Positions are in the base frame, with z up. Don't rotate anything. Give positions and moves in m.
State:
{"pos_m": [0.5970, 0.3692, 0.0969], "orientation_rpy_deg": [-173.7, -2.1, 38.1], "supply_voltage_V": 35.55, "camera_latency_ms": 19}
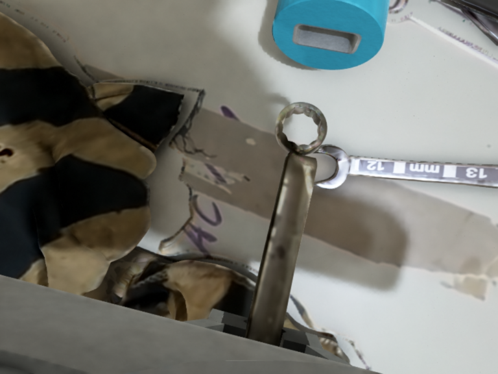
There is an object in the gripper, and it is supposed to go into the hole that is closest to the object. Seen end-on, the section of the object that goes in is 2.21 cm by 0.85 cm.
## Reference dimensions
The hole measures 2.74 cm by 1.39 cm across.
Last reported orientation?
[-173.7, -2.1, 38.1]
